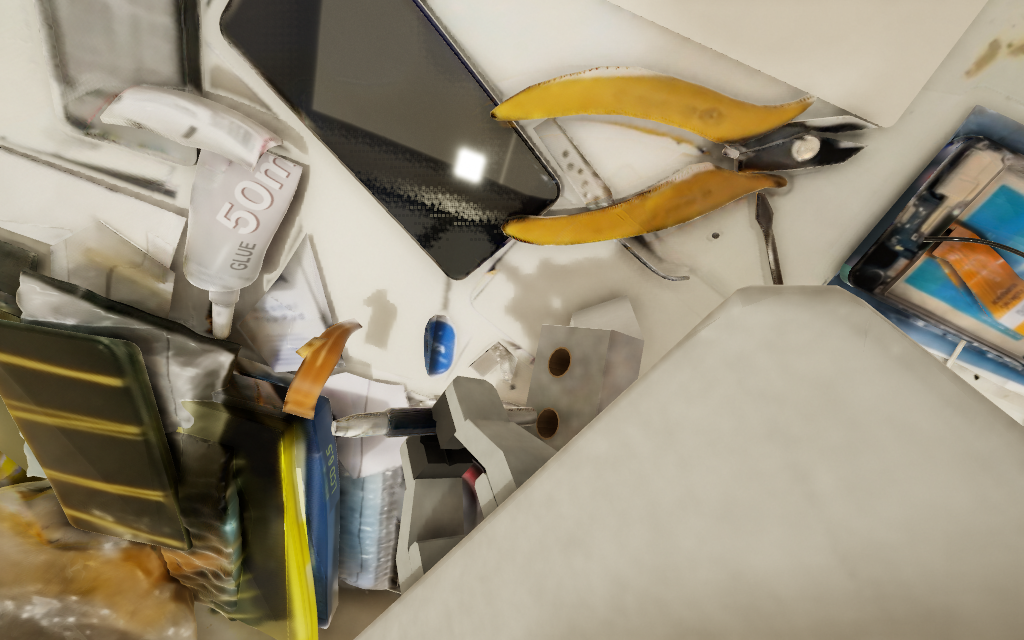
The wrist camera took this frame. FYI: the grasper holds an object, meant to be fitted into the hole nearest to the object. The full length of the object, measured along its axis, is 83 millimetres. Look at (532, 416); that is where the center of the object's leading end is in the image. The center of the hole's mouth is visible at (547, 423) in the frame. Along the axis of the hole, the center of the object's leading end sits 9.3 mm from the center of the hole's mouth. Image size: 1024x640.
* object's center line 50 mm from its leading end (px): (432, 422)
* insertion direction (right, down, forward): [0.75, 0.22, 0.62]
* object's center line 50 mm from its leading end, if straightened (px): (427, 405)
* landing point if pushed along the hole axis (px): (547, 417)
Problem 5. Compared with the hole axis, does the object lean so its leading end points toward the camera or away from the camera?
away
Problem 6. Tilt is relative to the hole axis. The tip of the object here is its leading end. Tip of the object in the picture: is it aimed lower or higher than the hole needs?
higher
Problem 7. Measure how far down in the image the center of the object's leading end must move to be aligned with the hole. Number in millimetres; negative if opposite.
2.3
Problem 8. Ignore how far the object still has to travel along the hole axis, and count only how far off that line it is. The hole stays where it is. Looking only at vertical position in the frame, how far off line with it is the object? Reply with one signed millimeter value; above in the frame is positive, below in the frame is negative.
+2.3 mm
